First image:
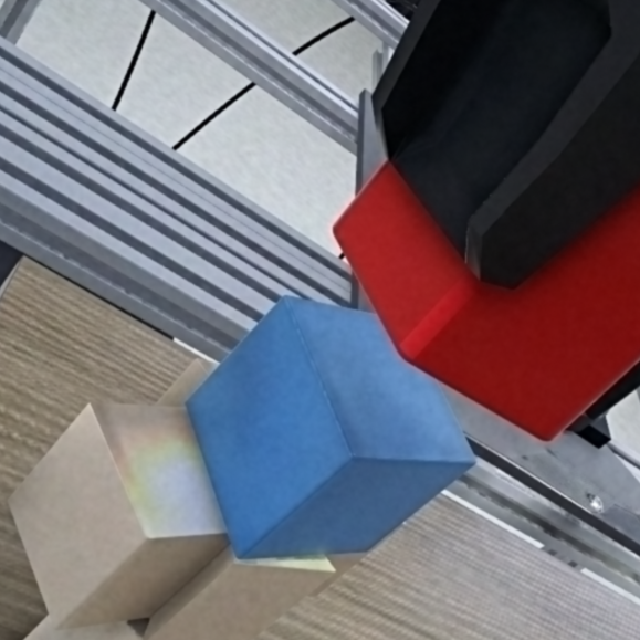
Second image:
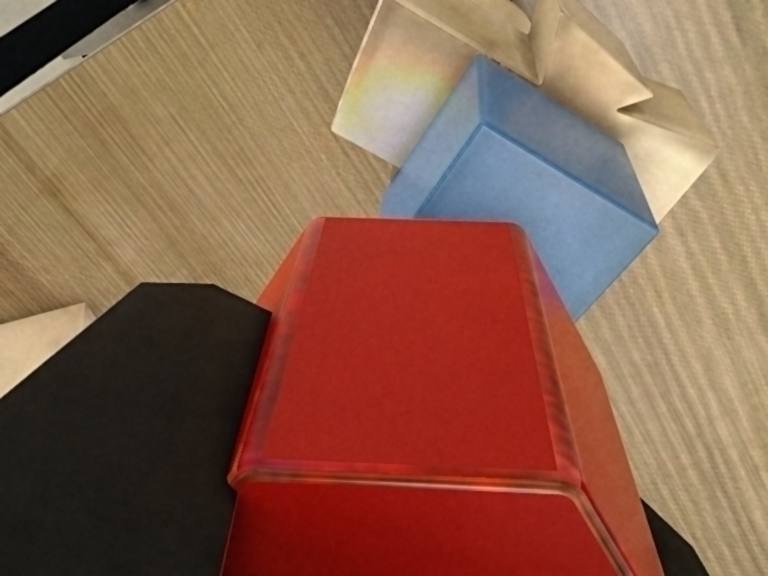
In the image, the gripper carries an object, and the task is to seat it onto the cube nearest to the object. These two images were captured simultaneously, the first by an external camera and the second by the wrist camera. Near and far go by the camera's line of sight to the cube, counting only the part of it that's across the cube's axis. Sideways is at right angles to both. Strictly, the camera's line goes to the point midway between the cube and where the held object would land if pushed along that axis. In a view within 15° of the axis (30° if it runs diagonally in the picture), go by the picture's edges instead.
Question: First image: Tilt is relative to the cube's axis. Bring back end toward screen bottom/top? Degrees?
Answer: Toward screen bottom, 4°
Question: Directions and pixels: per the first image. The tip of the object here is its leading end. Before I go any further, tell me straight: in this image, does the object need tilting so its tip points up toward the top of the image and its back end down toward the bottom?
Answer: Yes
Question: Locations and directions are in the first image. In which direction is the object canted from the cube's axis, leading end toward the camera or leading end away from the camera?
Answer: toward
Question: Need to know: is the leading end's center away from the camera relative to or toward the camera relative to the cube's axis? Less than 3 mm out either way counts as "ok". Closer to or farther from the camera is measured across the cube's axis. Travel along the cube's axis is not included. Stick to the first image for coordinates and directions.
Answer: toward
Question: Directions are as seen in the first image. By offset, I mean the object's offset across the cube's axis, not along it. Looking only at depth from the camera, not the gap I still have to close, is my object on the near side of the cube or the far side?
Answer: It's on the near side.
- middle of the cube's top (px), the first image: (383, 379)
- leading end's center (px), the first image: (461, 314)
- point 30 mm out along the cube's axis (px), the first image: (512, 259)
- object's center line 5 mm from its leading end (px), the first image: (485, 290)
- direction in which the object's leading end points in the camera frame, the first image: [-0.61, 0.67, 0.42]
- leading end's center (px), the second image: (410, 365)
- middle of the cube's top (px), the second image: (508, 259)
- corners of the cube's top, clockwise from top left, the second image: (481, 119), (664, 231), (529, 376), (363, 286)
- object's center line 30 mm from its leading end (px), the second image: (403, 561)
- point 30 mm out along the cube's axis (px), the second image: (520, 399)
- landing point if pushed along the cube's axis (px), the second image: (419, 262)
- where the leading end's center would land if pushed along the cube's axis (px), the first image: (355, 413)
